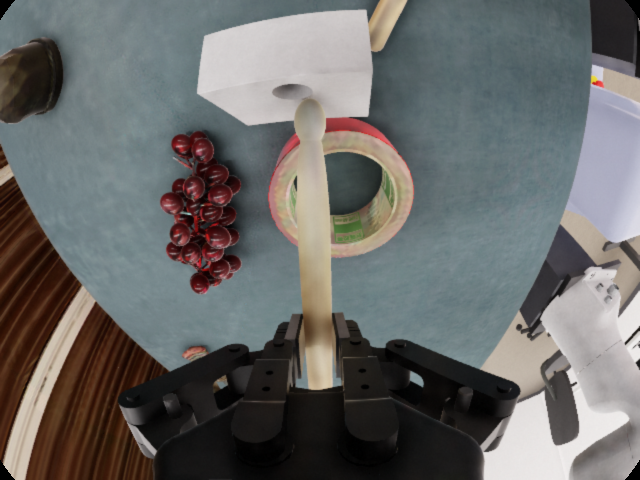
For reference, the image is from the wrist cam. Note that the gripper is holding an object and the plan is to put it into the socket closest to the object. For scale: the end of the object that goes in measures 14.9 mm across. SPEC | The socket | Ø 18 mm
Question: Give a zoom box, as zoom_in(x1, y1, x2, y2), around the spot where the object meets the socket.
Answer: zoom_in(250, 40, 410, 200)
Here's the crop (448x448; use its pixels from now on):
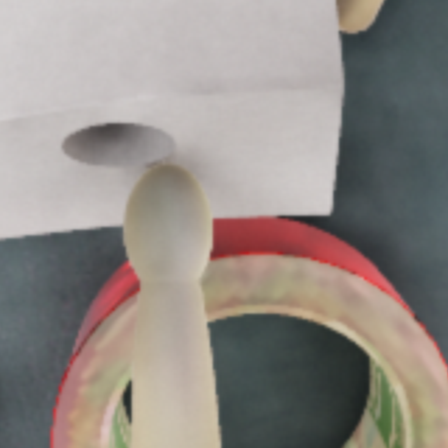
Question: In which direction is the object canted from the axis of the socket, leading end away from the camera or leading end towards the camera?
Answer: Towards
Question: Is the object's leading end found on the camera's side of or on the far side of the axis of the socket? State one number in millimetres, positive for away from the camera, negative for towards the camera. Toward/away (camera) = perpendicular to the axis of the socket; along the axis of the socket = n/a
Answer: 7
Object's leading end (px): x=166, y=163
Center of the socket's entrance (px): x=118, y=146
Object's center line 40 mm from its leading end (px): x=173, y=395
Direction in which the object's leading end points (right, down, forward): [-0.03, -0.96, -0.29]
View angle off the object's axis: 76°
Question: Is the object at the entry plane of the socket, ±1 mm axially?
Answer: Yes
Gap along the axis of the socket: 0 mm
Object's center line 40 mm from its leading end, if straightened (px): x=170, y=394
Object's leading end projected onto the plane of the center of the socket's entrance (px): x=166, y=161
